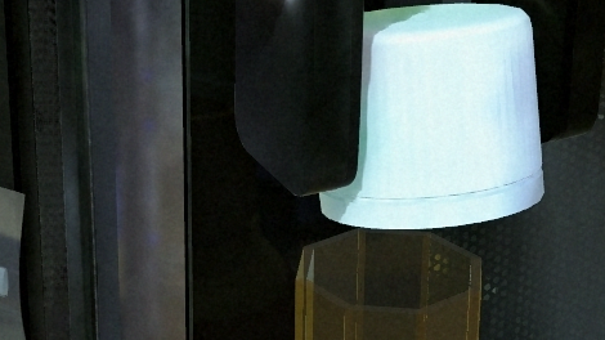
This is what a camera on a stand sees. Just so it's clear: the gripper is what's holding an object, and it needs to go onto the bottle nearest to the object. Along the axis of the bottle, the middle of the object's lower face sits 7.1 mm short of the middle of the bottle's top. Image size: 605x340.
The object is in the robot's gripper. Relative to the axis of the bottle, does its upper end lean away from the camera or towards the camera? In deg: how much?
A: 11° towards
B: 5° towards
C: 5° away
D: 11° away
D
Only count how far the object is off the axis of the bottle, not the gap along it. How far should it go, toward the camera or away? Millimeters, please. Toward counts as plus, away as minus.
+6.7 mm
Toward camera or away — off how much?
6.7 mm away from the camera.
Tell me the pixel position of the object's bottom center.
[431, 200]
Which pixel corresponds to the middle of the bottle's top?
[389, 268]
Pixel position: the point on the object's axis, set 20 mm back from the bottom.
[419, 53]
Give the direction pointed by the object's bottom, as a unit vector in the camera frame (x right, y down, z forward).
[0.10, 0.98, 0.19]
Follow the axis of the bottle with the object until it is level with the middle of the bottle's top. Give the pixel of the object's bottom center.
[429, 248]
